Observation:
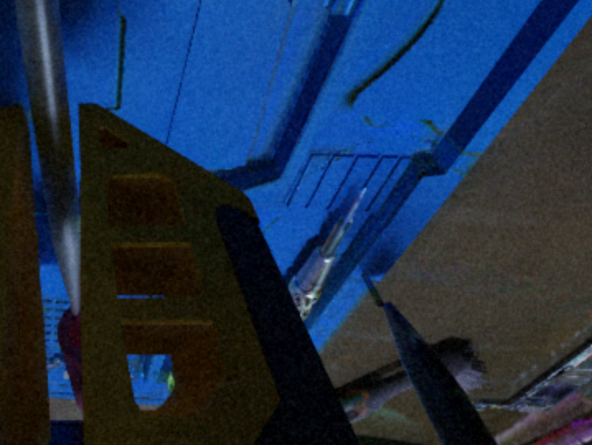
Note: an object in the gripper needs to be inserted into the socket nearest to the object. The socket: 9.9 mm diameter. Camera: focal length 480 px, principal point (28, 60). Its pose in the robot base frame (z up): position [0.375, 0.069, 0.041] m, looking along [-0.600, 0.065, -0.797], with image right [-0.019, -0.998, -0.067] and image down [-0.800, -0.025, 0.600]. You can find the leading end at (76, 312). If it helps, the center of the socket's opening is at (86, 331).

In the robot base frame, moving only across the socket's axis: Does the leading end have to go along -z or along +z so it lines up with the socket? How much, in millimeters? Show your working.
Move right ≈ 1.7 mm, along [0.15, -0.97, -0.20]
Move to the far side ≈ -4.8 mm, along [-0.03, 0.20, -0.98]
z: 1.7 × -0.2 + -4.8 × -0.98 = 4.4 mm
Answer: 4.4 mm +z
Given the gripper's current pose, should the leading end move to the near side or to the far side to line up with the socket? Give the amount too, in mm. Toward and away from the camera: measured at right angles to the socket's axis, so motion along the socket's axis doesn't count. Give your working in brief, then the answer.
Leading end at (76, 312), socket at (86, 331)
Gap along the axis ≈ 1.9 mm
Pushed straight in, it lands at (76, 315)
Its miss has a component of 16.9 px to the far side
Scale that way ≈ 3.5 px/mm
Offset = 16.9 / 3.5 = 4.8 mm
Answer: 4.8 mm to the near side
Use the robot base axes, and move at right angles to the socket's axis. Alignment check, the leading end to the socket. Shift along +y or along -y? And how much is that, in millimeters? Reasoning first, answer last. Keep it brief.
Move right ≈ 1.7 mm, along [0.15, -0.97, -0.20]
Move to the far side ≈ -4.8 mm, along [-0.03, 0.20, -0.98]
y: 1.7 × -0.97 + -4.8 × 0.2 = -2.6 mm
Answer: 2.6 mm -y
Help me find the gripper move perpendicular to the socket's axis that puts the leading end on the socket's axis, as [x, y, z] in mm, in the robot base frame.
[0.4, -2.6, 4.4]
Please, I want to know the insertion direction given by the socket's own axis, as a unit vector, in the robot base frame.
[-0.99, -0.15, 0.00]
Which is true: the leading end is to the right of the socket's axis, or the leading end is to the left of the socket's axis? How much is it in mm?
1.7 mm left
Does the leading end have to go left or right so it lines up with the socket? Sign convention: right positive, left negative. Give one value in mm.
1.7
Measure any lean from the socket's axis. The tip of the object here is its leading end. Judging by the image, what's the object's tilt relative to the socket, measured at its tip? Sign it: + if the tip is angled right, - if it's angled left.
-3°
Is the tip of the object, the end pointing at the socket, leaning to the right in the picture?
No
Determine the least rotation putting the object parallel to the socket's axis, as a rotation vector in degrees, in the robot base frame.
[0, -2, 3]
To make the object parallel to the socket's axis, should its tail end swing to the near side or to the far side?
Near side
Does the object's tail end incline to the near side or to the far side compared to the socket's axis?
Far side
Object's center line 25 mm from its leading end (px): (69, 263)
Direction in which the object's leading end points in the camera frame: [0.12, 0.82, 0.56]
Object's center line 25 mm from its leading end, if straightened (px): (65, 267)
